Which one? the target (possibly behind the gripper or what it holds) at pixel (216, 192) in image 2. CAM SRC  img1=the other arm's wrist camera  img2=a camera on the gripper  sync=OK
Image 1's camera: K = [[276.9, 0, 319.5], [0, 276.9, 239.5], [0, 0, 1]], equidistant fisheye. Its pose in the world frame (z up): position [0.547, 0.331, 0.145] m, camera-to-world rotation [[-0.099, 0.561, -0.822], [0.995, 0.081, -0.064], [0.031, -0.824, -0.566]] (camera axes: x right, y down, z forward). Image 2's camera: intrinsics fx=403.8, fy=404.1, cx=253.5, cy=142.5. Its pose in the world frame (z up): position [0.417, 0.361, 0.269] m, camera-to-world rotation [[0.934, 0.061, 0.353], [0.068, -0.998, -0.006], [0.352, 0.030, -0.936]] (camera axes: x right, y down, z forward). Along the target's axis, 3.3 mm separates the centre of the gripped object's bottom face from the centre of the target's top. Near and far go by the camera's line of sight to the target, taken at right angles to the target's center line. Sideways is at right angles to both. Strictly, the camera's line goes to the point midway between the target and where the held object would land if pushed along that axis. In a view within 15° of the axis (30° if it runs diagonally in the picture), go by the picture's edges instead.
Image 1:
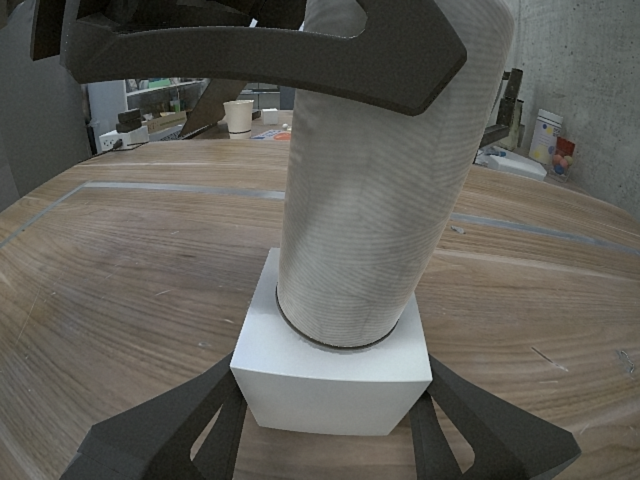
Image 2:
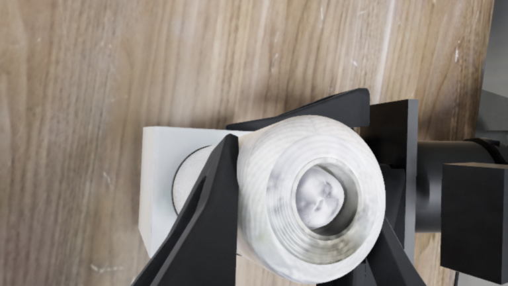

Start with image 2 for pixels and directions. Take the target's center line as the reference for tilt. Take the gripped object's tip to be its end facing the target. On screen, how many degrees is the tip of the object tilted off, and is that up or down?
7°, down
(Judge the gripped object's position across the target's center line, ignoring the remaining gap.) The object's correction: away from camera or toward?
Away from the camera.
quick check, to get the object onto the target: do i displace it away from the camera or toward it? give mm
away from the camera, 0.9 mm
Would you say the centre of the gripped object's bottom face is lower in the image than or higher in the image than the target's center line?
Higher
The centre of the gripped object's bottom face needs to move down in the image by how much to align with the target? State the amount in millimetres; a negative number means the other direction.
0.7
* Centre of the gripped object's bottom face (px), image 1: [339, 296]
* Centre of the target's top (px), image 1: [336, 302]
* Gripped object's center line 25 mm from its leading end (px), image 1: [354, 243]
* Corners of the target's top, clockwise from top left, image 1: [270, 246], [406, 256], [434, 380], [227, 366]
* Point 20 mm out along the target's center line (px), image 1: [340, 262]
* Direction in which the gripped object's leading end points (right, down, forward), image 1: [-0.15, 0.80, 0.59]
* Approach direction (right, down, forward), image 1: [-0.03, 0.82, 0.57]
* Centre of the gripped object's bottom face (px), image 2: [217, 191]
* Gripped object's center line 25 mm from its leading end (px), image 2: [233, 192]
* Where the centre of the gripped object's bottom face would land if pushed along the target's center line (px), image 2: [215, 190]
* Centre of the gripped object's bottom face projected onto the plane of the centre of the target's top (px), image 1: [338, 302]
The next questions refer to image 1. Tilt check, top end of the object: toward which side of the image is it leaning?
Right
